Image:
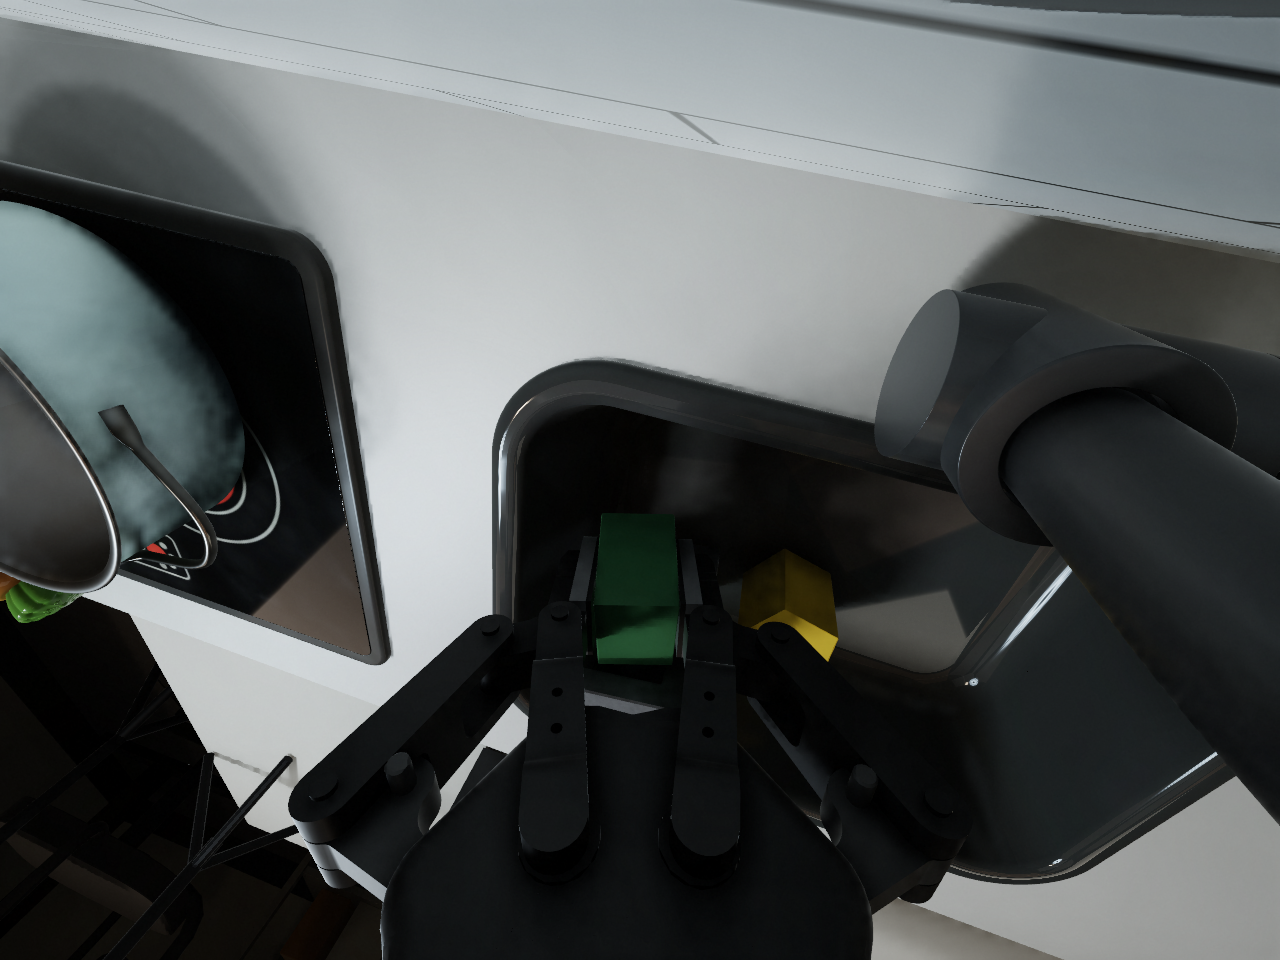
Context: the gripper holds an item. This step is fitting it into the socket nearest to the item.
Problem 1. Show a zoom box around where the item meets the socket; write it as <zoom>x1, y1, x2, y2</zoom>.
<zoom>500, 490, 760, 750</zoom>
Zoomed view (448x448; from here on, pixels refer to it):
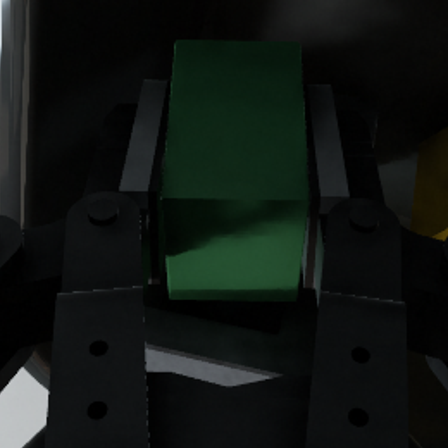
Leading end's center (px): (234, 218)
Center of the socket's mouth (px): (233, 243)
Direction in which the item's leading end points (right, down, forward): [-0.02, 0.74, 0.67]
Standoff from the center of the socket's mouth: 6 mm
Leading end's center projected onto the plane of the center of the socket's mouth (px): (233, 237)
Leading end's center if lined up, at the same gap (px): (233, 224)

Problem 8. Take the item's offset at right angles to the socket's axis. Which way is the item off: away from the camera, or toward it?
away

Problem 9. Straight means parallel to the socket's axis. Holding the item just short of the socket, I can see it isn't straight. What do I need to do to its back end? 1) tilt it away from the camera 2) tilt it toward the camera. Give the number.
1

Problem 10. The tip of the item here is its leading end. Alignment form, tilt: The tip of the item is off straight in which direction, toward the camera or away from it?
The tip is off straight by 11.8° away from the camera.

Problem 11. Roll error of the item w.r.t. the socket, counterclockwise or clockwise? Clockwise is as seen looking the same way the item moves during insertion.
Counterclockwise

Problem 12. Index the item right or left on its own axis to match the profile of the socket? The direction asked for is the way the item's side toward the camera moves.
Left

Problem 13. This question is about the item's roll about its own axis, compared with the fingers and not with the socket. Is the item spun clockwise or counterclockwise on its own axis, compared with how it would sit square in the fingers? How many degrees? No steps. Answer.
0.6° counterclockwise
